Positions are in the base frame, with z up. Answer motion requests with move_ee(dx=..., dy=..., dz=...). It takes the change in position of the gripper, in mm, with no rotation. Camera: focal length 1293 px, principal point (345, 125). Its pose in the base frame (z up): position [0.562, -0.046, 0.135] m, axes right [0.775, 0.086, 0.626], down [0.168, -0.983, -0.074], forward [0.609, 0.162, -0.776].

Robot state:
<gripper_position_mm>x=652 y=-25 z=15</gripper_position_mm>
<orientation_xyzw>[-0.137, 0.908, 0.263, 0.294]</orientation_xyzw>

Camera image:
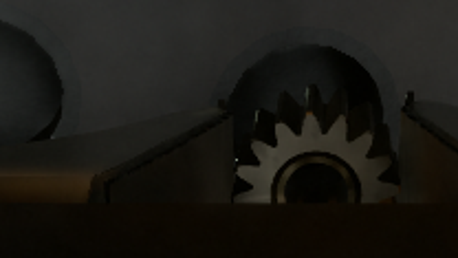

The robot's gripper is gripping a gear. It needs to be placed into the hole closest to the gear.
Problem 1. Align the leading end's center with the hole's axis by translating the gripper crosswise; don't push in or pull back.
move_ee(dx=0, dy=0, dz=0)
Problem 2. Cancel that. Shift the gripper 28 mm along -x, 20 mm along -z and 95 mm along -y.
move_ee(dx=-28, dy=-95, dz=-20)
